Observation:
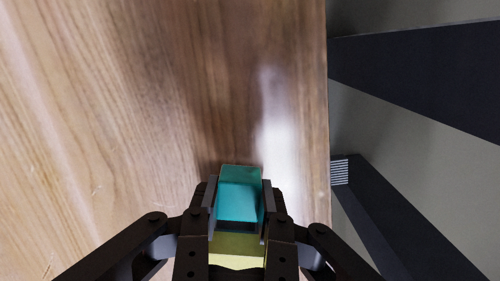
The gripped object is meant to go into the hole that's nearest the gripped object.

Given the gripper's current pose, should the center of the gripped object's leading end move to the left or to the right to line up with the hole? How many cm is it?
0.0 cm

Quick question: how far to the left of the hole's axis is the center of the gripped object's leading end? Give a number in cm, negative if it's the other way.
0.0

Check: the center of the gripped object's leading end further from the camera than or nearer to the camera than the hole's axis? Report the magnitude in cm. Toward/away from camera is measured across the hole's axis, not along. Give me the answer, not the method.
0.3 cm nearer

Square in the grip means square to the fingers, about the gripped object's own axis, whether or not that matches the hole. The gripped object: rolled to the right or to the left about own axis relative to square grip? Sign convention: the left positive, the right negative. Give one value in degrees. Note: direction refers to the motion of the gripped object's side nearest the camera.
0

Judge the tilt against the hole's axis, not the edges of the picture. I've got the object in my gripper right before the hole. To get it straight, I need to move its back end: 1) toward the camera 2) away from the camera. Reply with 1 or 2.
1

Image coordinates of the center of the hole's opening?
[237, 211]

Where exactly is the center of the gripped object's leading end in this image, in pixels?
[237, 209]

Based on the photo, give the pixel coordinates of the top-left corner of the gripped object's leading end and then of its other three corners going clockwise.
[219, 197], [256, 200], [257, 223], [215, 220]

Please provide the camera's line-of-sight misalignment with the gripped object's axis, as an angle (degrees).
55

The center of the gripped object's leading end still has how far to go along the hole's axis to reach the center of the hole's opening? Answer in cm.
0.7 cm

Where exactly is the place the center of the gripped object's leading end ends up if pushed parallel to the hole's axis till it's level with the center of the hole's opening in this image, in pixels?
[237, 215]
